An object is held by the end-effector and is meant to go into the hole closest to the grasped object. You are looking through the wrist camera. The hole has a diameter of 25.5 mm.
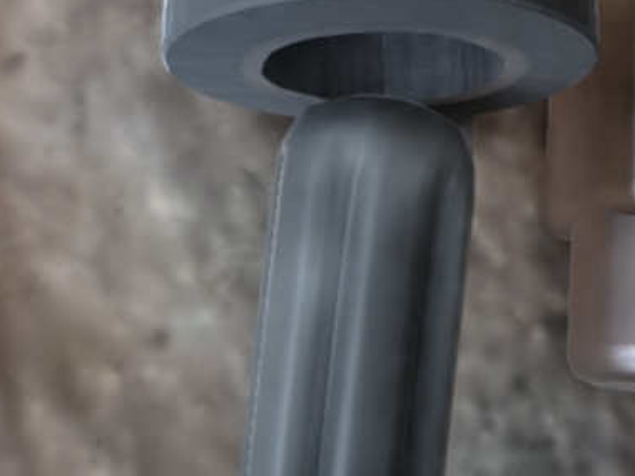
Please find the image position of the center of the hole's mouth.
(384, 71)
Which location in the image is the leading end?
(383, 107)
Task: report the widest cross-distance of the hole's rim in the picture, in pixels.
244
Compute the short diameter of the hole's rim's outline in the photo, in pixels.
72
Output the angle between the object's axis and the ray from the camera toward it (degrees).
75
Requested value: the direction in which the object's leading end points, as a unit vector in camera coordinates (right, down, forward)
[0.09, -0.96, 0.28]
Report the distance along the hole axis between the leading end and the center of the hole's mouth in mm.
2.7 mm
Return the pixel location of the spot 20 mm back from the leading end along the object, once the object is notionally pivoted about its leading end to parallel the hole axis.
(384, 294)
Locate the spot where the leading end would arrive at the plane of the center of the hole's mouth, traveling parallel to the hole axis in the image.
(382, 83)
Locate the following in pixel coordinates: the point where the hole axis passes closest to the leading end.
(384, 96)
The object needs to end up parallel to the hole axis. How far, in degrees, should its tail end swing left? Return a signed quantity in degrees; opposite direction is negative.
-6
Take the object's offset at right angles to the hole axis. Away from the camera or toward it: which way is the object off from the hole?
away
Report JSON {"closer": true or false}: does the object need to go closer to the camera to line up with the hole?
{"closer": true}
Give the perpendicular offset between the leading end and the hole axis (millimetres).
4.7
